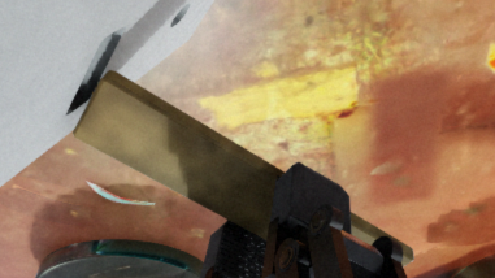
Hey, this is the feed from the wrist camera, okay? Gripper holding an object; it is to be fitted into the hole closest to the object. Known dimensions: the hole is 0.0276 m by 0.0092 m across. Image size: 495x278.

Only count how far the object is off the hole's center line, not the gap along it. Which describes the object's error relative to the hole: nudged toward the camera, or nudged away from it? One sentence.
It's nudged away from the camera.
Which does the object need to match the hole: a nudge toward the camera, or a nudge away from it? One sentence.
It needs a nudge toward the camera.
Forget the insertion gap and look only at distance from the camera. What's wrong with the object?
Too far from the camera.
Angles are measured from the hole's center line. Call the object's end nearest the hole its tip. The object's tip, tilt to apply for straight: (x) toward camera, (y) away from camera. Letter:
y
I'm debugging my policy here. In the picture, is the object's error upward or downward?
Downward
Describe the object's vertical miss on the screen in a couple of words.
Too far down
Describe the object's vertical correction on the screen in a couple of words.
Move it up
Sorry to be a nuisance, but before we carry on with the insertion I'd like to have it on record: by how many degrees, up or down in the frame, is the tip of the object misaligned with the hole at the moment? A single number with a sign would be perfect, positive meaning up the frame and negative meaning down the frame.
-8°
